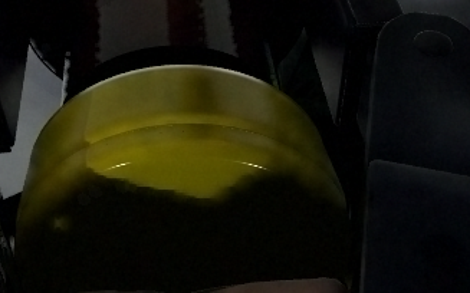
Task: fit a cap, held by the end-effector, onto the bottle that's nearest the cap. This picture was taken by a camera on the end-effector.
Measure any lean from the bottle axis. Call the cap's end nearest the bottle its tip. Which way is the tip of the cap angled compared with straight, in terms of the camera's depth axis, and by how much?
Away from the camera, 7.5°
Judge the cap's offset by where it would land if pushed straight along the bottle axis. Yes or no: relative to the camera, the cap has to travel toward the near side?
No
